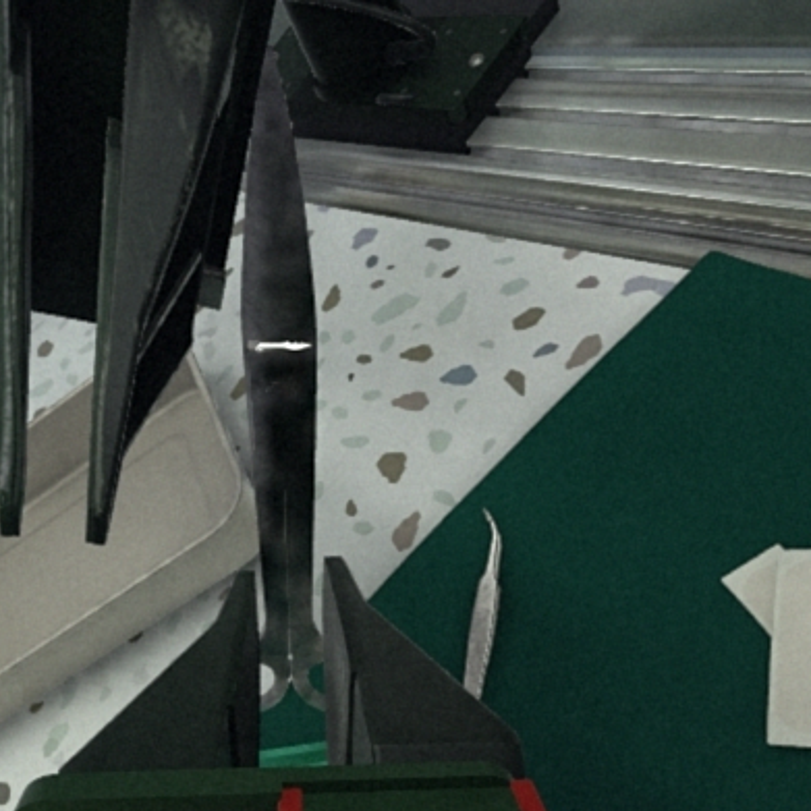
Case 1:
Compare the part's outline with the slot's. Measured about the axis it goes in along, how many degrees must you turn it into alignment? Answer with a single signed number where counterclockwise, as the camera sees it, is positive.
+8 degrees
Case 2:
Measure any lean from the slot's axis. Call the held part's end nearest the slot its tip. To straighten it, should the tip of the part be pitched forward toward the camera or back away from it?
The tip should be pitched forward toward the camera.
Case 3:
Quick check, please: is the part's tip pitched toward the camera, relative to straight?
No
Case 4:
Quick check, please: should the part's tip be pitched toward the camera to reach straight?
Yes
